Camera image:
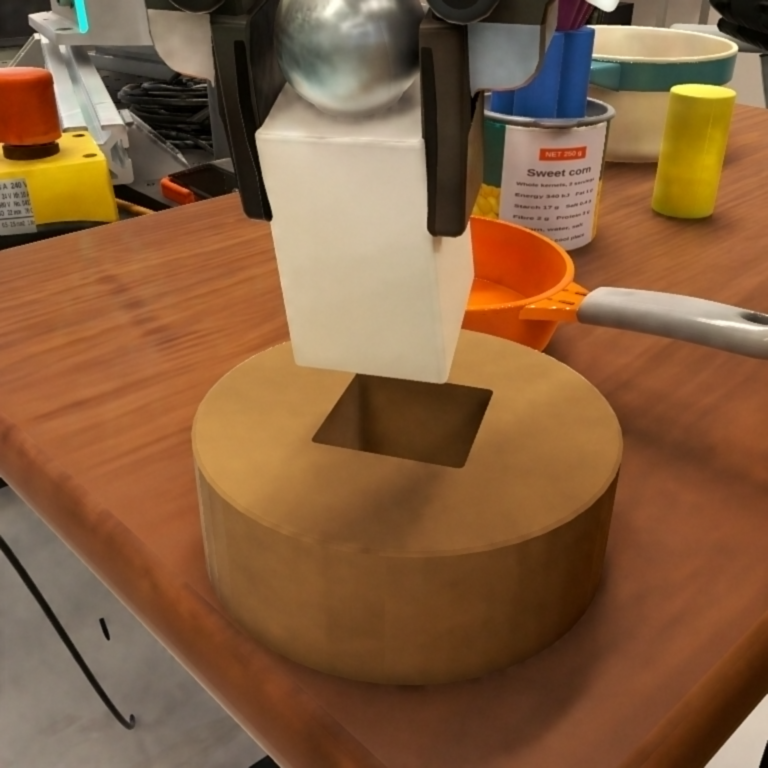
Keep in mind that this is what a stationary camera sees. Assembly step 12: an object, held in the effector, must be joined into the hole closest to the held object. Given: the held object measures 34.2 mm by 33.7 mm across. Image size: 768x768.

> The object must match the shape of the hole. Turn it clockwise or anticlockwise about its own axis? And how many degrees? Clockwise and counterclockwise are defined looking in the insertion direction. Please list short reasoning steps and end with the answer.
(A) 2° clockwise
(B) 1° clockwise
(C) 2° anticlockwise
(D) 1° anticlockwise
Across its lower end, its midline runs from (316, 311) to (461, 327)
Matched to the hole, that would run from (317, 309) to (461, 329)
So it's rolled about 2° anticlockwise
So: A
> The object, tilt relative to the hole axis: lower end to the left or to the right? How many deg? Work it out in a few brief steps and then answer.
Lower end at (387, 319)
50 mm back along its center line: (362, 126)
If it were straight, that would be at (390, 88)
The difference has a component of 25.5 px to the left
At about 5.3 px/mm, that's 25.5 / 5.3 = 4.8 mm
Its top leans asin(4.8 / 50) = 6° that way, so its lower end points to the right
So: Right, 6°
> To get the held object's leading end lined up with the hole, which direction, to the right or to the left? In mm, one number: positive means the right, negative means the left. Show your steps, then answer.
Lower end at (387, 319), hole at (406, 414)
Gap along the axis ≈ 24.6 mm
Pushed straight in, it lands at (386, 412)
Its miss has a component of 20.0 px to the left
Scale that way ≈ 4.21 px/mm
Offset = 20.0 / 4.21 = 4.8 mm
So: 4.8
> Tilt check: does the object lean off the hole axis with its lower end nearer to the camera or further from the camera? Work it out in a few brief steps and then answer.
If it were straight, the object would be seen about 64° from end-on
It's seen about 45° from end-on
Its top leans 64 - 45 = 19° nearer to the camera, so its lower end points further from the camera
So: Further
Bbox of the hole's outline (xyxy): [309, 369, 494, 469]
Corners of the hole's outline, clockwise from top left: (359, 369), (494, 390), (463, 469), (309, 441)
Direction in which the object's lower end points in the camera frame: [0.09, 0.64, 0.76]
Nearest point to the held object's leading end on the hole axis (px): (408, 321)
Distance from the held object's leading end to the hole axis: 4.8 mm
